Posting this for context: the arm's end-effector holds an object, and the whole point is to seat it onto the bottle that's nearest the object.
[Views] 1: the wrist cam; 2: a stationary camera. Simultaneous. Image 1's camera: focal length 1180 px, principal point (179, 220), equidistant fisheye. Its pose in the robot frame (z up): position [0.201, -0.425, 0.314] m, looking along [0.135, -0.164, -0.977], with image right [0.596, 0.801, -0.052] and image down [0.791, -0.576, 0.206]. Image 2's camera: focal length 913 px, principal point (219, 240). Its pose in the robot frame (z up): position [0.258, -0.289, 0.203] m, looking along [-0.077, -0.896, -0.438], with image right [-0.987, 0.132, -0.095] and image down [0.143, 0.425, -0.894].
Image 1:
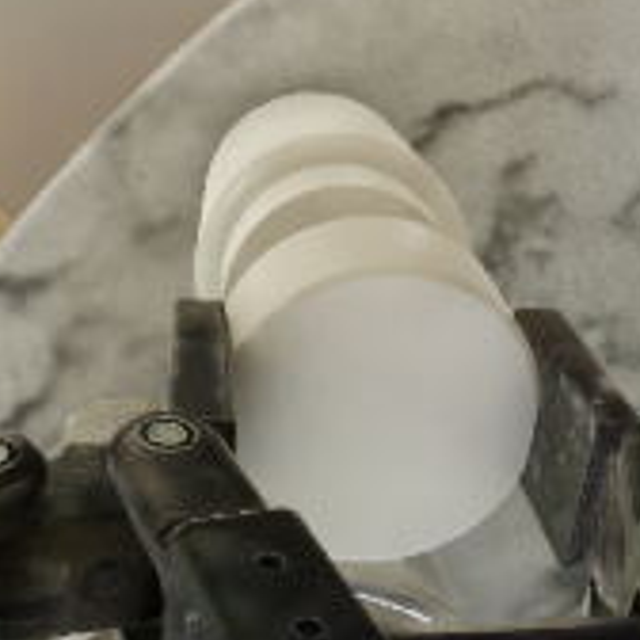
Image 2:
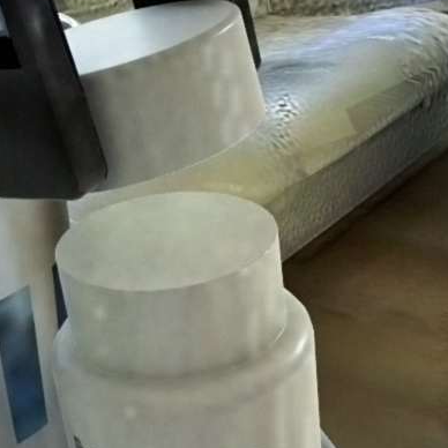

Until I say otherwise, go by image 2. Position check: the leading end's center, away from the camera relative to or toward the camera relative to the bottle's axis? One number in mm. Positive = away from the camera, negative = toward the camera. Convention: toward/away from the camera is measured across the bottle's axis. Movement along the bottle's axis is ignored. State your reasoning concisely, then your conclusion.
Image 2: leading end at (139, 140), bottle at (165, 235)
Image 1: leading end at (362, 362), bottle at (347, 310)
Let g be the gap along the axis, d the offset away from image 2's camera, and s the offset to the right in image 2
s ≈ -2.5 mm
In image 2 it looks 17.4 mm out along the axis: 0.9 g + 0.43 d = 17.4
In image 1 it looks 0.0 mm across the axis (right is positive): -0.95 d - 0.3 s = 0.0
Solving: g = 19.0 mm, d = 0.8 mm
Answer: 0.8
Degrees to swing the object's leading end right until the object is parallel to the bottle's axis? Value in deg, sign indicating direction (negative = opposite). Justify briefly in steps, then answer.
Leading end at (139, 140)
10 mm back along its center line: (122, 87)
If it were straight, that would be at (131, 85)
The difference has a component of 8.9 px left
At about 5.8 px/mm, that's 8.9 / 5.8 = 1.5 mm
Its back end leans asin(1.5 / 10) = 9° that way, so its leading end points right
Answer: -9
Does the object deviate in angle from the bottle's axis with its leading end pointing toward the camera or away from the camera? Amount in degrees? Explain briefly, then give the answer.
Leading end at (139, 140)
10 mm back along its center line: (122, 87)
If it were straight, that would be at (131, 85)
The difference has a component of 0.6 px away from the camera
At about 1.6 px/mm, that's 0.6 / 1.6 = 0.4 mm
Its back end leans asin(0.4 / 10) = 2° that way, so its leading end points toward the camera
Answer: 2 deg toward
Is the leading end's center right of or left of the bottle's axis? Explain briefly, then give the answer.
Leading end at (139, 140), bottle at (165, 235)
Gap along the axis ≈ 18.8 mm
Pushed straight on, it lands at (152, 235)
Its miss has a component of 13.3 px left
Scale that way ≈ 5.38 px/mm
Offset = 13.3 / 5.38 = 2.5 mm
Answer: Left
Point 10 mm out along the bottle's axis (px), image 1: (352, 328)
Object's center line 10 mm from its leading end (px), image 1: (373, 394)
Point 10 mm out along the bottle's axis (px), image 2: (159, 185)
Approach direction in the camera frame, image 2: [0.09, 0.89, 0.44]
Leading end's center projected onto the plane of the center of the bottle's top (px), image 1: (351, 325)
